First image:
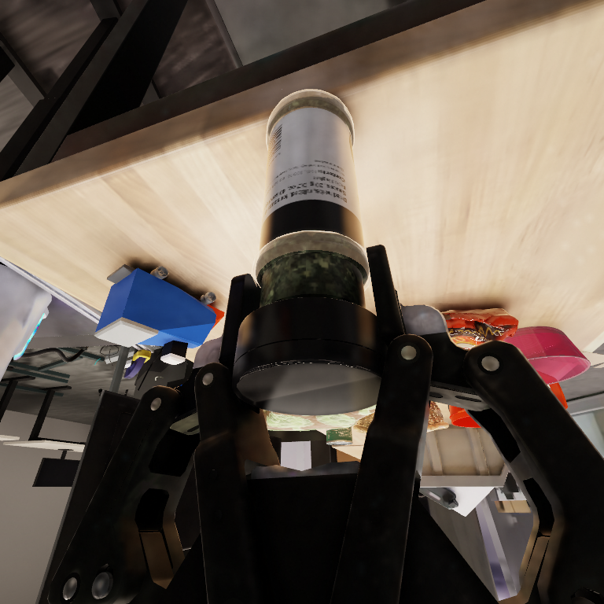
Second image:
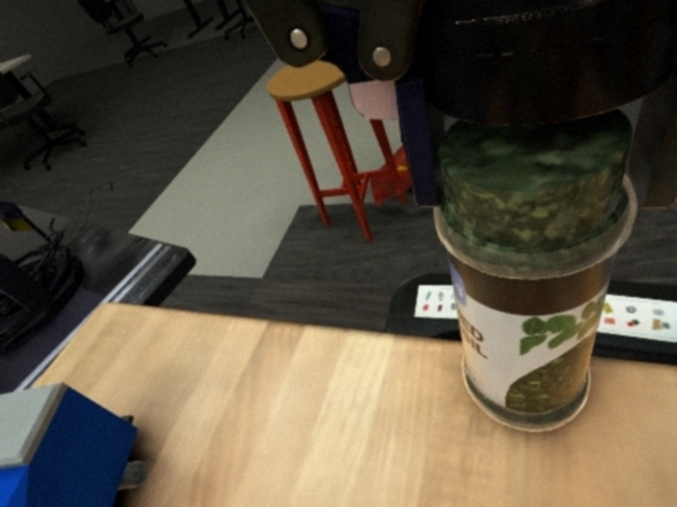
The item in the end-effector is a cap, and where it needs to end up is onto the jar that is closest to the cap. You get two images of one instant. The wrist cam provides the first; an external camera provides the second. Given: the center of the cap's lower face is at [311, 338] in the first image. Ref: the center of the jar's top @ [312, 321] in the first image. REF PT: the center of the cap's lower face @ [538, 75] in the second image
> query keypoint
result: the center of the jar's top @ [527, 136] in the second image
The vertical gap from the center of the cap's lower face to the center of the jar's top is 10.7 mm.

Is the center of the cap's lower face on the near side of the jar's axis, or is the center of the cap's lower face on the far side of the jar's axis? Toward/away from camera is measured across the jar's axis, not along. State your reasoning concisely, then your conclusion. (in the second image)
The second image: leading end at [538, 75], jar at [527, 136]
The first image: leading end at [311, 338], jar at [312, 321]
Let g be the gap along the axis, d the offset away from the second image's camera, and s the offset to the right in the second image
s ≈ 2.0 mm
In the second image it looks 13.5 mm out along the axis: 0.84 g + 0.54 d - 0.01 s = 13.5
In the first image it looks 5.8 mm out along the axis: 0.89 g - 0.43 d - 0.13 s = 5.8
Solving: g = 10.8 mm, d = 8.2 mm
Final answer: far side

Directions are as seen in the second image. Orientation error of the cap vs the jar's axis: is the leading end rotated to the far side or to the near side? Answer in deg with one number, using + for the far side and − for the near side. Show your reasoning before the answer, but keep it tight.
If it were straight, the cap would be seen about 64° from end-on
It's seen about 69° from end-on
Its tail end leans 69 - 64 = 5° to the far side, so its leading end points to the near side
Final answer: -5

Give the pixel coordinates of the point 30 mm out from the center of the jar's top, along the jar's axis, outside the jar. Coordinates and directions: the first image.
[313, 401]

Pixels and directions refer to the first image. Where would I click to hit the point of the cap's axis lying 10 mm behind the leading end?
[311, 365]

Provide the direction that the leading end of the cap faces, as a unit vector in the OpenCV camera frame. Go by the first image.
[0.01, -0.82, 0.57]

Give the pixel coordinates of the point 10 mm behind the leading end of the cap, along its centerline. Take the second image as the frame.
[540, 28]

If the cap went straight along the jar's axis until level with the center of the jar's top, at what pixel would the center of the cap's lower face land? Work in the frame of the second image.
[536, 116]

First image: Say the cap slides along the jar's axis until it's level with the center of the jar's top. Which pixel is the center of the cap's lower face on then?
[311, 311]

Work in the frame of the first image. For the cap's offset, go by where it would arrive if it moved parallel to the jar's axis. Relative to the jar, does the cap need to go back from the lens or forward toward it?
Back from the lens, 8.5 mm.

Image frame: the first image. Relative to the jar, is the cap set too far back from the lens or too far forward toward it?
Too far forward toward the lens, 8.5 mm.
